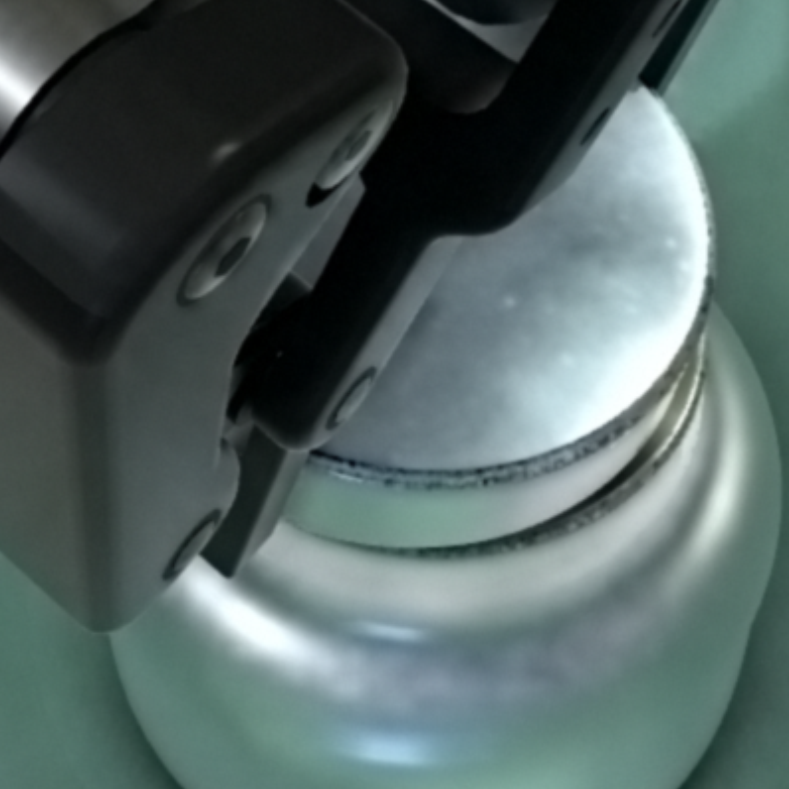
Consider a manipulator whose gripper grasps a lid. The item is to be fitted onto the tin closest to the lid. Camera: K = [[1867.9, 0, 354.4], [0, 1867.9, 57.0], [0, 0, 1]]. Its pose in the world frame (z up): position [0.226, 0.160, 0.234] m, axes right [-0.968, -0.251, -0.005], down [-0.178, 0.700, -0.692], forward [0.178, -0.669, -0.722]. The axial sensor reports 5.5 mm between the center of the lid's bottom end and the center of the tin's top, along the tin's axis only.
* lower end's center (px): [393, 266]
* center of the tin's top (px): [435, 310]
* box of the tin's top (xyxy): [162, 110, 708, 557]
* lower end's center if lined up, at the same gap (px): [436, 278]
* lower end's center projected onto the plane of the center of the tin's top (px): [392, 297]
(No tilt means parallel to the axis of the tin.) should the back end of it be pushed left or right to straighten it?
left
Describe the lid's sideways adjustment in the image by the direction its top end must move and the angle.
Left, 7.4°
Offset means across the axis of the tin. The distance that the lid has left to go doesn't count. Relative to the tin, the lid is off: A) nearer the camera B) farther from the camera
B
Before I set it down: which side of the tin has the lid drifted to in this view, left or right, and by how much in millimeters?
Left, 4.7 millimeters
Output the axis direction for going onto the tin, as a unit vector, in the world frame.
[0.00, 0.00, -1.00]
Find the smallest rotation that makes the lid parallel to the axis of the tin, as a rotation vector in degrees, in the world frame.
[3, 8, 0]
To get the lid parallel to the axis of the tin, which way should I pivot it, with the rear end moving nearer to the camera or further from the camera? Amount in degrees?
further, 4.7°
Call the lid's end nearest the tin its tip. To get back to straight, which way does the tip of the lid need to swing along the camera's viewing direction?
Toward the camera
